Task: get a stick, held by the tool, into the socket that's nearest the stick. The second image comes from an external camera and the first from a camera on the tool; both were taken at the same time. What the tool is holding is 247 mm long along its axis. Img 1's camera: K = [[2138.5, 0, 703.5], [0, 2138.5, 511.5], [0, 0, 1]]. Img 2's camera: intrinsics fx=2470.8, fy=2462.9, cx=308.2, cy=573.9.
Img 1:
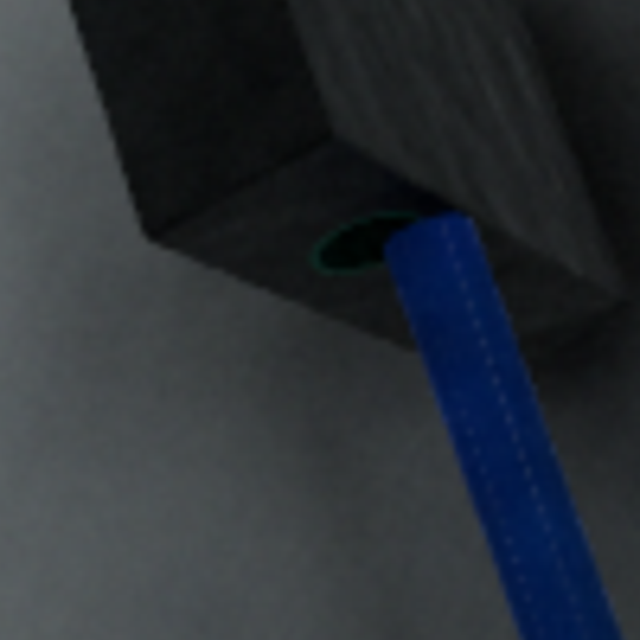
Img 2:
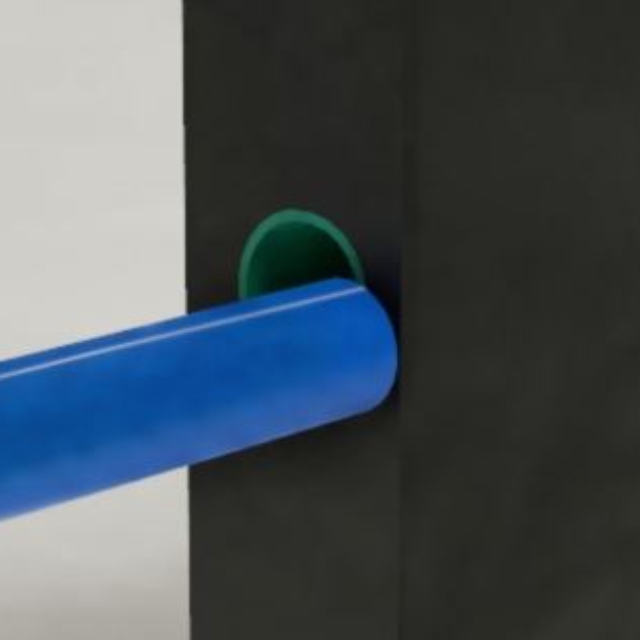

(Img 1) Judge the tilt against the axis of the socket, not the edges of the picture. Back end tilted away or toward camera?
away
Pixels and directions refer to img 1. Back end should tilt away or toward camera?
toward
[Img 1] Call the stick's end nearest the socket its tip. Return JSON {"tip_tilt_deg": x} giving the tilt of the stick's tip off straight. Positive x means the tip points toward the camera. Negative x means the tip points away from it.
{"tip_tilt_deg": 4}
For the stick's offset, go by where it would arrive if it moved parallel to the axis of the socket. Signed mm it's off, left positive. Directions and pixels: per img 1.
-5.0 mm
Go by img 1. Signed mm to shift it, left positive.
5.0 mm
